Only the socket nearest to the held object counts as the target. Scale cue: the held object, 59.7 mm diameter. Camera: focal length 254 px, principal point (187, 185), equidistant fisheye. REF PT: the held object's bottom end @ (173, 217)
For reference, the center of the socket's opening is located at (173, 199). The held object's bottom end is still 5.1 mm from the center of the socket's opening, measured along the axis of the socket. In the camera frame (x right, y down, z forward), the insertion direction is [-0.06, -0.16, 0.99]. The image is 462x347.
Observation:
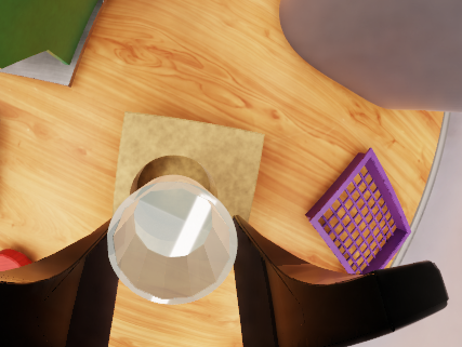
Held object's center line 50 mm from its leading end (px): (172, 237)
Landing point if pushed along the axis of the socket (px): (173, 215)
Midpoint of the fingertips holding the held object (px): (172, 211)
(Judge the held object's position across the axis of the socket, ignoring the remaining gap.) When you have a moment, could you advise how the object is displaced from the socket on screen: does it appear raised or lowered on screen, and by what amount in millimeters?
Lowered, 11.4 mm
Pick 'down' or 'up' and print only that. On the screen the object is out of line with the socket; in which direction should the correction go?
up
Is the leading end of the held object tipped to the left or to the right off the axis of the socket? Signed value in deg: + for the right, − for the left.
1
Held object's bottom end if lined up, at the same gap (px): (173, 201)
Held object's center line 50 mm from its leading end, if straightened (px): (173, 244)
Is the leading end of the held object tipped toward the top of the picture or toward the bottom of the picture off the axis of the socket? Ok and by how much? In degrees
Down, 4°
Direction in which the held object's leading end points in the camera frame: [-0.04, -0.09, 1.00]
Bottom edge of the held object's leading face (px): (173, 257)
